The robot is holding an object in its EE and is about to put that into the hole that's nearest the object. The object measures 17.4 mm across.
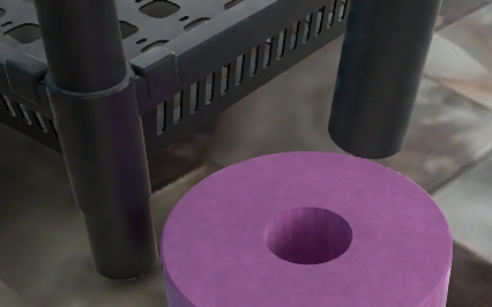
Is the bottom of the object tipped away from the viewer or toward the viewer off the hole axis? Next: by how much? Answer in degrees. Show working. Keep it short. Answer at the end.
If it were straight, the object would be seen about 56° from end-on
It's seen about 51° from end-on
Its rear end leans 56 - 51 = 5° toward the viewer, so its bottom points away from the viewer
Answer: 5° away
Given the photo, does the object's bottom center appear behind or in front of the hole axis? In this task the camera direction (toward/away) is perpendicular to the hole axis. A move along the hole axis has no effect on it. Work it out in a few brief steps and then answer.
Bottom at (366, 132), hole at (308, 234)
Gap along the axis ≈ 33.6 mm
Pushed straight in, it lands at (362, 245)
Its miss has a component of 9.3 px toward the viewer
Scale that way ≈ 2.65 px/mm
Offset = 9.3 / 2.65 = 3.5 mm
Answer: in front
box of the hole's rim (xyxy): [264, 206, 352, 264]
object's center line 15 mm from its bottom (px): (378, 78)
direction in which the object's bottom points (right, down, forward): [-0.20, 0.65, 0.74]
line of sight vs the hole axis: 49°
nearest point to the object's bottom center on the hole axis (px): (307, 121)
